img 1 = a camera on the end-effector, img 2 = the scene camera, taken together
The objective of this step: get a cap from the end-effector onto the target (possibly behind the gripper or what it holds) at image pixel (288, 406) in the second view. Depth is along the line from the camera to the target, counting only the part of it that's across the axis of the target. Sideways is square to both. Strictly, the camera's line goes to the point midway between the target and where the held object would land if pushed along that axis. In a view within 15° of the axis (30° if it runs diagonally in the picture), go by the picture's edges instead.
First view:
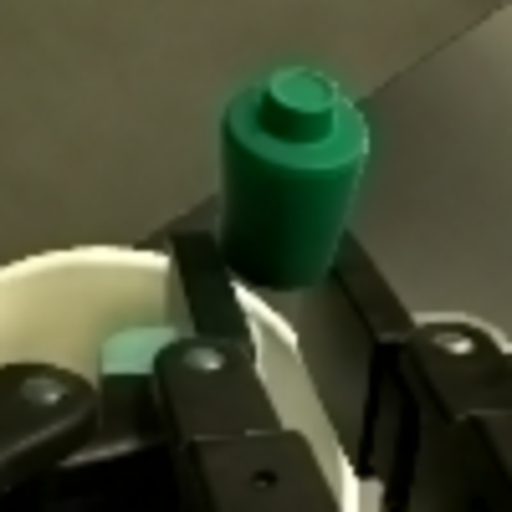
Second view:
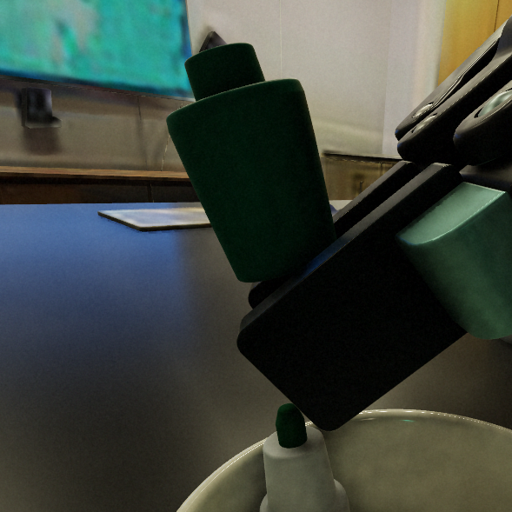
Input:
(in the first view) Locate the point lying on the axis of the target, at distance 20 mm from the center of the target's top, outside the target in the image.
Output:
(256, 265)

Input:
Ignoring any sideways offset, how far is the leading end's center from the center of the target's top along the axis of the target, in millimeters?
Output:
25.2 mm

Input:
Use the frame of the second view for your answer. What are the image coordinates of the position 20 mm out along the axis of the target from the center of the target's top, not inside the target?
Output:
(287, 297)

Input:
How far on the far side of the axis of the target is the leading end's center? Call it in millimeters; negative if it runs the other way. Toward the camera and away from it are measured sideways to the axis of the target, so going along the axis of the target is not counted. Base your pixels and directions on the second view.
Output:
1.8

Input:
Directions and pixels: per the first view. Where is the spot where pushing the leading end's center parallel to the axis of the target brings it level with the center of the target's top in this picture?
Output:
(248, 319)

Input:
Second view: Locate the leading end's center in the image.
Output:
(289, 262)

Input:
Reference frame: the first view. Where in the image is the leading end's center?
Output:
(274, 250)

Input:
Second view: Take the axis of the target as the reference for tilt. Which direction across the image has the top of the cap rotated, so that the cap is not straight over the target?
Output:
Left

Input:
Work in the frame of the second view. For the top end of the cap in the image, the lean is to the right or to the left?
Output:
left

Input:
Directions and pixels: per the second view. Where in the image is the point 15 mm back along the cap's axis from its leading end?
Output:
(252, 163)

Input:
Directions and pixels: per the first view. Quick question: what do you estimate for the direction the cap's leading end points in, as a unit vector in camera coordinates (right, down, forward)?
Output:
[-0.01, 0.82, 0.57]

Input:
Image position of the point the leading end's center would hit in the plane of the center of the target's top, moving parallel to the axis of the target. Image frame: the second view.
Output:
(290, 401)

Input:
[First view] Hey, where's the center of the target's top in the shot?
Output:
(237, 318)
